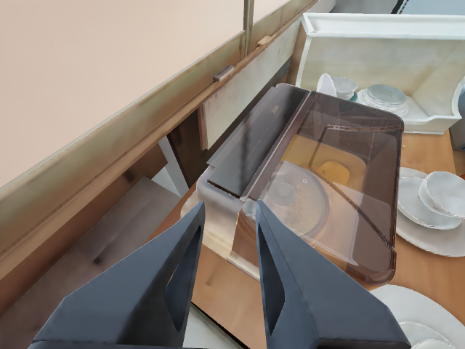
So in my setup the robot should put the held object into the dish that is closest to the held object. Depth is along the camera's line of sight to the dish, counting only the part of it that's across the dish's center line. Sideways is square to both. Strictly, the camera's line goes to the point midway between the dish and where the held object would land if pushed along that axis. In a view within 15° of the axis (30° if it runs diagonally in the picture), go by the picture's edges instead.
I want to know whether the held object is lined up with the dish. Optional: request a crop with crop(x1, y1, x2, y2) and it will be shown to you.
crop(335, 130, 465, 260)
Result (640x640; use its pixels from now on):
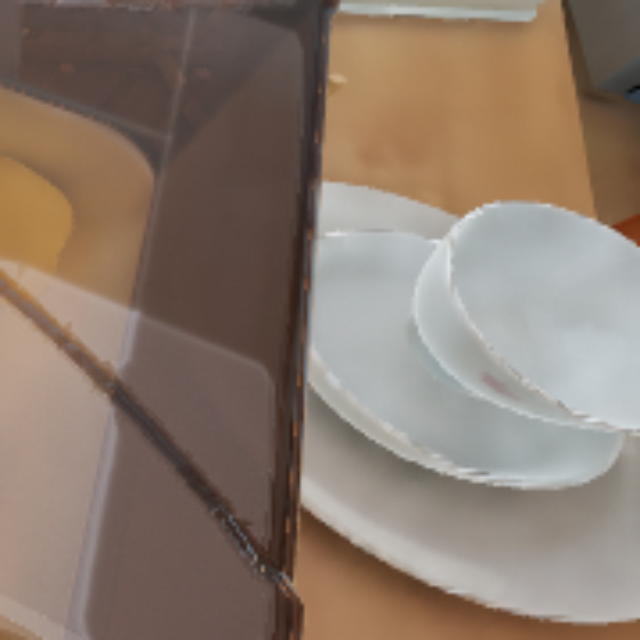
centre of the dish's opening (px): (449,345)
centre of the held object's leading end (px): (457,349)
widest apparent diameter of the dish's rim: 361 px
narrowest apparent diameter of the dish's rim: 188 px
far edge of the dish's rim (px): (542,300)
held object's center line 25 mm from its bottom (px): (507,333)
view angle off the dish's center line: 52 degrees
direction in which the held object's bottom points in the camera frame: [0.00, 0.46, 0.89]
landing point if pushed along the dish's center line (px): (449,353)
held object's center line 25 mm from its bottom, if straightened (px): (503,327)
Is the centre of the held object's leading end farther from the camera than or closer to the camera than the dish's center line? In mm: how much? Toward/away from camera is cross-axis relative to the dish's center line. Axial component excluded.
Unclear from this view: probably between 10.0 mm closer and 1.0 mm farther. I'd look again from closer, or from another side.
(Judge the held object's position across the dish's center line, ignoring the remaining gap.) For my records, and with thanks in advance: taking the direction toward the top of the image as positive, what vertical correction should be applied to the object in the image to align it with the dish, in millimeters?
+3.4 mm
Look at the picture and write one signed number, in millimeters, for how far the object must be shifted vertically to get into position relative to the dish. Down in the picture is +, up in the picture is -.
-3.4 mm
